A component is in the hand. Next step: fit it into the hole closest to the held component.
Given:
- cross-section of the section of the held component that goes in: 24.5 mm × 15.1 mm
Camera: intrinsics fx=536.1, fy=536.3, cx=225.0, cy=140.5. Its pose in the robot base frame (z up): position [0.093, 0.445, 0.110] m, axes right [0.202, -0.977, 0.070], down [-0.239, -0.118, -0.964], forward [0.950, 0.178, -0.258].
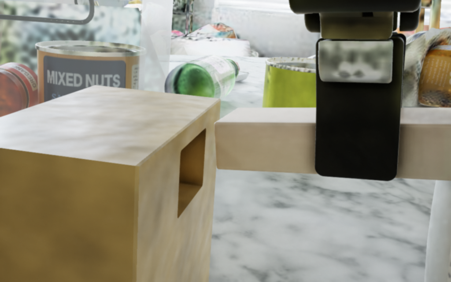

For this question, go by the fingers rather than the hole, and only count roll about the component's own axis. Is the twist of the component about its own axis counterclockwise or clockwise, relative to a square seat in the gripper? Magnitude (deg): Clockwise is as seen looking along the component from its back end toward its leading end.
1 degree counterclockwise

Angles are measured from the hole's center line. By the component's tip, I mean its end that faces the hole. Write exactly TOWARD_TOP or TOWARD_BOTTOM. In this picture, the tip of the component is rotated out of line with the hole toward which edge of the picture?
TOWARD_BOTTOM

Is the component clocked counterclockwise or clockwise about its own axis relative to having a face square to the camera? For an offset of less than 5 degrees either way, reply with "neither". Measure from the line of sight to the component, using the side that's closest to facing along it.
Counterclockwise

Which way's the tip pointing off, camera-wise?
Away from the camera.

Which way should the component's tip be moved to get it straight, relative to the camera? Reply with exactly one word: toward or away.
toward

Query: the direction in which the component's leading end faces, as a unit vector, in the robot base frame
[0.12, 0.99, -0.12]

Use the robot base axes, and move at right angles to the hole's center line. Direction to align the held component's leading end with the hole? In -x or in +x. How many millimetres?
12 mm -x

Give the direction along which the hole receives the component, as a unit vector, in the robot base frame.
[0.00, 1.00, 0.00]

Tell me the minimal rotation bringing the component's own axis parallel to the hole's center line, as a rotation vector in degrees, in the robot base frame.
[7, 0, 7]

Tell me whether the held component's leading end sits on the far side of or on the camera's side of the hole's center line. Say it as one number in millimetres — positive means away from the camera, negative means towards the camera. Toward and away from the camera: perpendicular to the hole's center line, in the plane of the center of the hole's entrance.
9

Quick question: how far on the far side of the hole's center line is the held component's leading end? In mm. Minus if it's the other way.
9

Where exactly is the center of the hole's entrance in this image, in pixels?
(192, 170)

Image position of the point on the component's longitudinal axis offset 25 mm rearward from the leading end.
(304, 138)

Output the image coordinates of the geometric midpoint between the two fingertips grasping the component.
(361, 161)

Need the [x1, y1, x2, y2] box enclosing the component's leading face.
[212, 107, 239, 169]

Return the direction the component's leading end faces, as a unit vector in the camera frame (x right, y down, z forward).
[-0.95, -0.03, 0.32]

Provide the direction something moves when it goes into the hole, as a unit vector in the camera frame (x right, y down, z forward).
[-0.98, -0.12, 0.18]

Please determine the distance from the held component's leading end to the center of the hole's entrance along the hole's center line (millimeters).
8

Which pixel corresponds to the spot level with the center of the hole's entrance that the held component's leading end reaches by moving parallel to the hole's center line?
(204, 133)

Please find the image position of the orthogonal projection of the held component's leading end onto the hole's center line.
(217, 173)

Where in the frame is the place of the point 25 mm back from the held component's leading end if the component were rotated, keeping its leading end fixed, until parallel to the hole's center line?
(305, 146)
